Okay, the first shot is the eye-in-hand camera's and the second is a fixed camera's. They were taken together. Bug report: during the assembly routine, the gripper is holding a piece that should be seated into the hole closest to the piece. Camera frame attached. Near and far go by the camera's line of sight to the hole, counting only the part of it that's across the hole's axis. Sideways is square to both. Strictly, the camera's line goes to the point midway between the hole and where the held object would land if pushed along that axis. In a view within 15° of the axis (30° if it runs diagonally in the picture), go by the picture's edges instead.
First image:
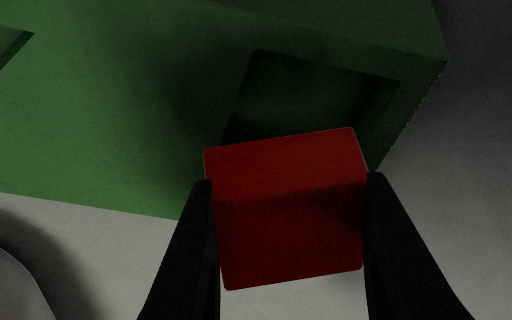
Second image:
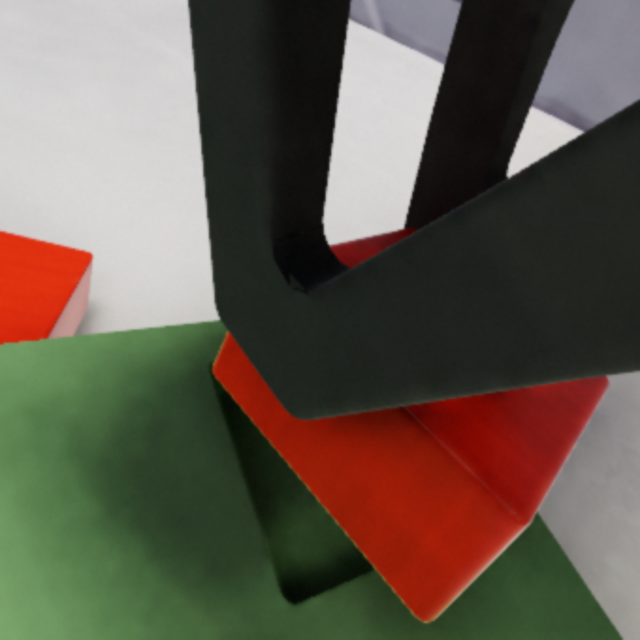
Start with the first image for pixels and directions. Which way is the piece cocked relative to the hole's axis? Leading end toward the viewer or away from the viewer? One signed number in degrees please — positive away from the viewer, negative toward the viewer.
1
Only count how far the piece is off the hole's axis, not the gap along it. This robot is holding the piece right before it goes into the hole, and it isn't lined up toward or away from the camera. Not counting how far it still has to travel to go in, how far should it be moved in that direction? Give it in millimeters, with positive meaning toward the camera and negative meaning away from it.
+4.6 mm
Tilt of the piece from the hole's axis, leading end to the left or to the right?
left
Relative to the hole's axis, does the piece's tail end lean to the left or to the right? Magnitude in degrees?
right, 8°
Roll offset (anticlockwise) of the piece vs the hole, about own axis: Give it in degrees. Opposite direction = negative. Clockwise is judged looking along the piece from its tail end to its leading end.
20
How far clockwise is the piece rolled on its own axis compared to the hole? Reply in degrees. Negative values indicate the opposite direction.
-20
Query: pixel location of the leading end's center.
(280, 185)
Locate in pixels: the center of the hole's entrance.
(304, 119)
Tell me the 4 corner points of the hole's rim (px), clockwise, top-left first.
(254, 47), (403, 81), (344, 177), (216, 153)
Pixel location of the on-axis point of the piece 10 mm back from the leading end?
(288, 220)
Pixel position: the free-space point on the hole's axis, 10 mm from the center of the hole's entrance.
(306, 151)
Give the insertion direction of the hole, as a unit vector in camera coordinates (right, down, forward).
[-0.01, -0.75, 0.66]
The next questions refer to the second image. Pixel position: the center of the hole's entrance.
(349, 435)
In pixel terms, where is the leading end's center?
(387, 419)
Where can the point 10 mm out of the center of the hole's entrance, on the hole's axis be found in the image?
(374, 394)
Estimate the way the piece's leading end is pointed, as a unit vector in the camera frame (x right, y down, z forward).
[-0.41, 0.80, 0.43]
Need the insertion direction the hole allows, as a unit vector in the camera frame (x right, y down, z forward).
[-0.34, 0.77, 0.54]
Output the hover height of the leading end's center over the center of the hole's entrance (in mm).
15.6 mm
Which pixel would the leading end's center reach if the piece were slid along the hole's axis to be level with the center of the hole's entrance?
(343, 485)
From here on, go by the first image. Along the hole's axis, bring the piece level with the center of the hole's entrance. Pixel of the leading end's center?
(278, 135)
